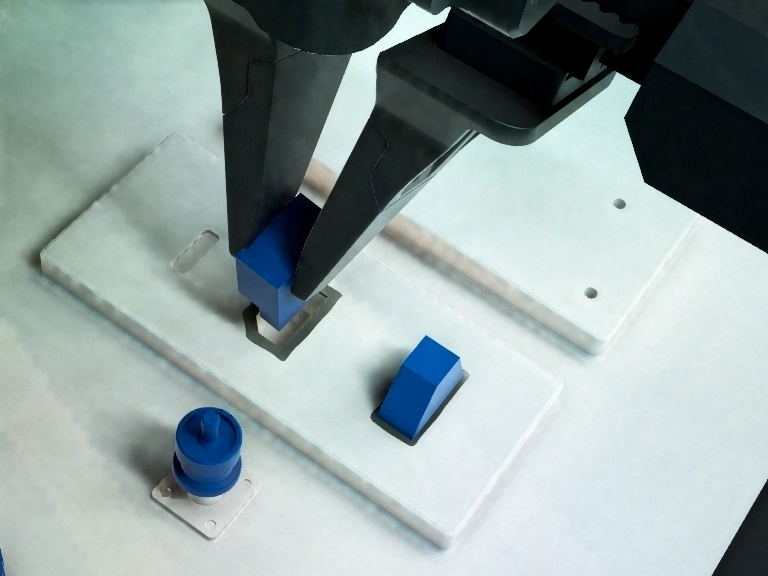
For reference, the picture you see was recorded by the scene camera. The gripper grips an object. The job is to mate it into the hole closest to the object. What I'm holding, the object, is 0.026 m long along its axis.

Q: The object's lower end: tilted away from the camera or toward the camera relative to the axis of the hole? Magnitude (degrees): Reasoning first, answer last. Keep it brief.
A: Lower end at (290, 297)
20 mm back along its center line: (290, 255)
If it were straight, that would be at (297, 246)
The difference has a component of 9.2 px toward the camera
At about 3.74 px/mm, that's 9.2 / 3.74 = 2.5 mm
Its top leans asin(2.5 / 20) = 7° that way, so its lower end points away from the camera
Answer: 7° away
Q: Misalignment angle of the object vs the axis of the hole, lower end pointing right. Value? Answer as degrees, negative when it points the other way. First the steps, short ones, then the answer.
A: Lower end at (290, 297)
20 mm back along its center line: (290, 255)
If it were straight, that would be at (297, 246)
The difference has a component of 5.7 px left
At about 4.62 px/mm, that's 5.7 / 4.62 = 1.2 mm
Its top leans asin(1.2 / 20) = 3° that way, so its lower end points right
Answer: 3
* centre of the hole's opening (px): (287, 310)
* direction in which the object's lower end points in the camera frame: [-0.06, 0.46, 0.89]
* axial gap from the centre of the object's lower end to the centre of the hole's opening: 6.4 mm
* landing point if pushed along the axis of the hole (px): (287, 312)
